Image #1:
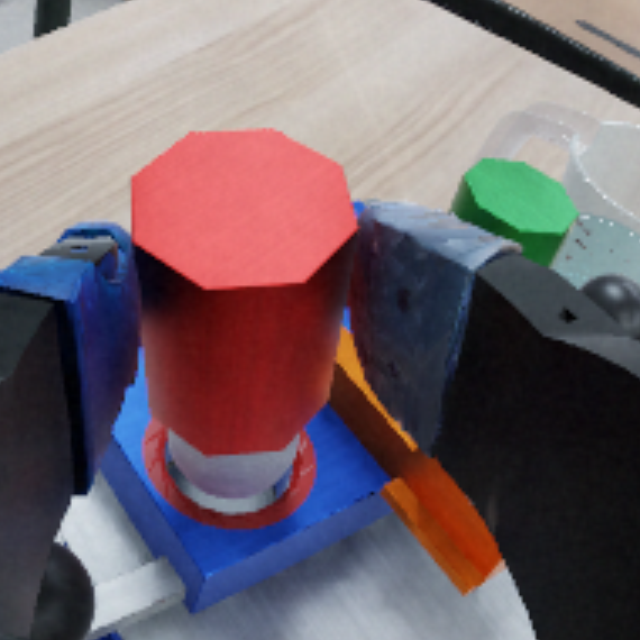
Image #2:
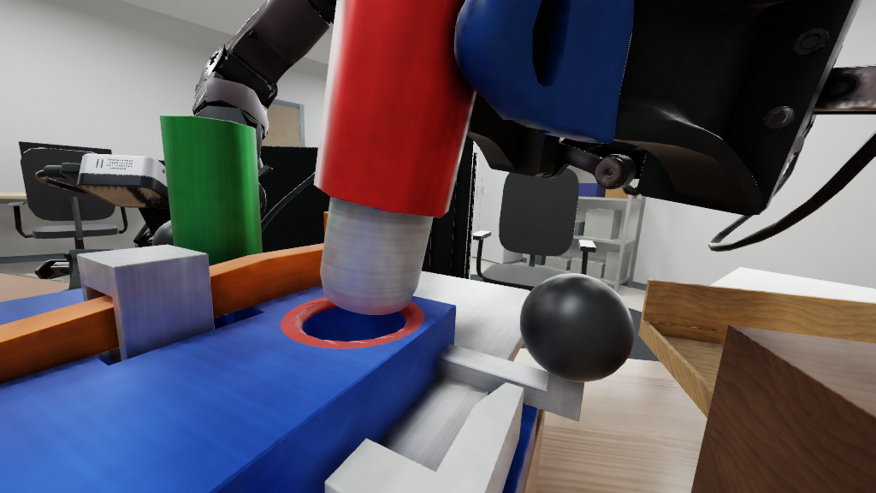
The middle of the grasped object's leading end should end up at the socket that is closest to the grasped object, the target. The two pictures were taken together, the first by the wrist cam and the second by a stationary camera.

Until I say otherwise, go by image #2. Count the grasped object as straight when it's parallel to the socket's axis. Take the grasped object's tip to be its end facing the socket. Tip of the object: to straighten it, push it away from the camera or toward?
Toward
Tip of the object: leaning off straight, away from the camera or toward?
Away
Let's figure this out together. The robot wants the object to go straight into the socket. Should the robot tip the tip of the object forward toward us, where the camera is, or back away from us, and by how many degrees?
Forward toward us, 7 degrees.
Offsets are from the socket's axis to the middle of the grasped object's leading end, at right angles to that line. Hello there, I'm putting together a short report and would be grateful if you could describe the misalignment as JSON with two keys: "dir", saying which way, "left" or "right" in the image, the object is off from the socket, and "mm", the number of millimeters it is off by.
{"dir": "right", "mm": 2.6}
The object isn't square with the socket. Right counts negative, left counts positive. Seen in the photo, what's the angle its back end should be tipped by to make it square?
9°
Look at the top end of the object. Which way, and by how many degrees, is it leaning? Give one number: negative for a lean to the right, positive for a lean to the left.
-9°
